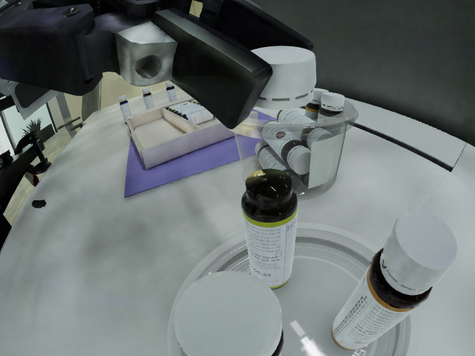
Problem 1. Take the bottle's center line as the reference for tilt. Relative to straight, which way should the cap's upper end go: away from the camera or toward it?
Its upper end should go away from the camera.

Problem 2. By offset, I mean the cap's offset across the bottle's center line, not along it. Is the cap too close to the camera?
Yes.

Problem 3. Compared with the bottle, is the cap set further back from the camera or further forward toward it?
Further forward

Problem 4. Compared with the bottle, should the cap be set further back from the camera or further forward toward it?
Further back

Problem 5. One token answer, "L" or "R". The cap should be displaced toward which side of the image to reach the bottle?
L

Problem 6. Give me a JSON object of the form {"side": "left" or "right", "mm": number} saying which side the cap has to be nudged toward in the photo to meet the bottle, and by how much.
{"side": "left", "mm": 6}
